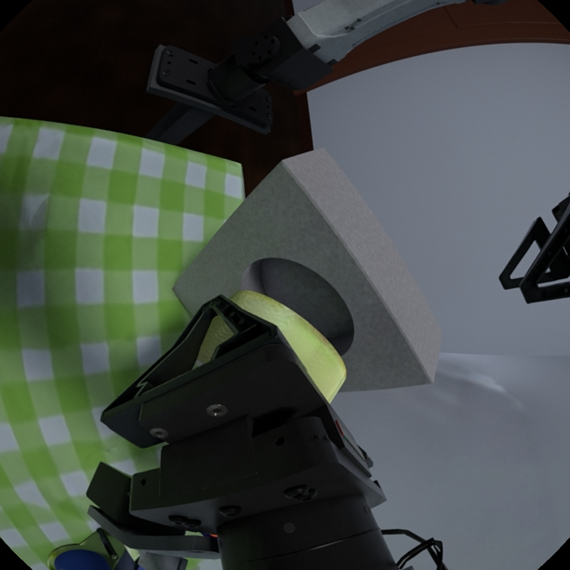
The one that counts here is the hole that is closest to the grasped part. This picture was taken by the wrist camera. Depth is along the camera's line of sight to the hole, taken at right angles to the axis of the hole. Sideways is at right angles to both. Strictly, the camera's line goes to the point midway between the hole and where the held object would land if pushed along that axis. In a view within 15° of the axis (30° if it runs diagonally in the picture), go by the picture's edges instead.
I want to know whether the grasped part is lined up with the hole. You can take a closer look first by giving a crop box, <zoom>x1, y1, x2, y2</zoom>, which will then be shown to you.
<zoom>180, 200, 420, 440</zoom>
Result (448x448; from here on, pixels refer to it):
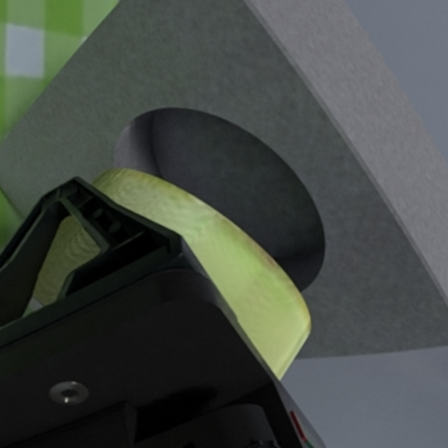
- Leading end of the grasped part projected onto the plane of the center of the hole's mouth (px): (229, 221)
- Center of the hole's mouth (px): (209, 215)
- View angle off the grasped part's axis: 71.1°
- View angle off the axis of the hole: 52.7°
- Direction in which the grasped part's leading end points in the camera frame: [0.58, -0.66, 0.48]
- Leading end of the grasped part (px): (195, 264)

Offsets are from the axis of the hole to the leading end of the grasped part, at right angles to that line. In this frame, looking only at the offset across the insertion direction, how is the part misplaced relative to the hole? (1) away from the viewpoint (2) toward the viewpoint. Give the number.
2

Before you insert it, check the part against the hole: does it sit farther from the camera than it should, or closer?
Closer

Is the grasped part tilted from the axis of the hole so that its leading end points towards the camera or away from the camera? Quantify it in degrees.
Towards, 12.8°

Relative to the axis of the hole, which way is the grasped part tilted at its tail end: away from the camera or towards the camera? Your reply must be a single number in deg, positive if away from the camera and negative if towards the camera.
12.8
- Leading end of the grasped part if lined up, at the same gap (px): (175, 257)
